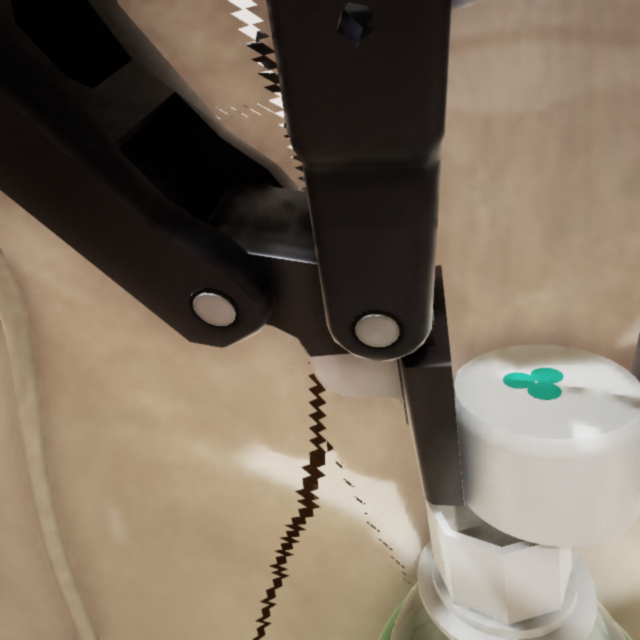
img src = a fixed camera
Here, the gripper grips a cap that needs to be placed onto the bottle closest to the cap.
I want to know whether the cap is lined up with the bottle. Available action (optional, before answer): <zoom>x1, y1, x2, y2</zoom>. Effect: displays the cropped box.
<zoom>340, 340, 640, 640</zoom>
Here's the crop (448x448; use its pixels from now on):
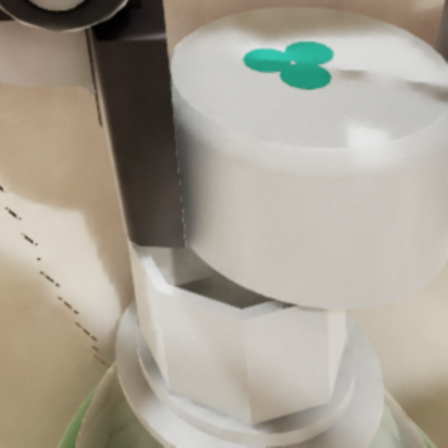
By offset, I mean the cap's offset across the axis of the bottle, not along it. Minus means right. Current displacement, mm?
-7.8 mm
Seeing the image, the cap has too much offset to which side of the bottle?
The right
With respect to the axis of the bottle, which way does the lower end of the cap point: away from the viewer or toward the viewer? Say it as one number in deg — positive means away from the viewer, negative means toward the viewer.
+4
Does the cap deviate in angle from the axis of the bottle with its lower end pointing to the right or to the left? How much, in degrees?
left, 1°
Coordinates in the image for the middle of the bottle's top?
(231, 237)
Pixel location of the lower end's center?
(300, 202)
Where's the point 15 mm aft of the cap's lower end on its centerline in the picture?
(301, 97)
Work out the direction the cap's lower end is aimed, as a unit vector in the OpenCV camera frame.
[0.18, 0.90, 0.39]
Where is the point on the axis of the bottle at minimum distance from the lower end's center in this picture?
(230, 211)
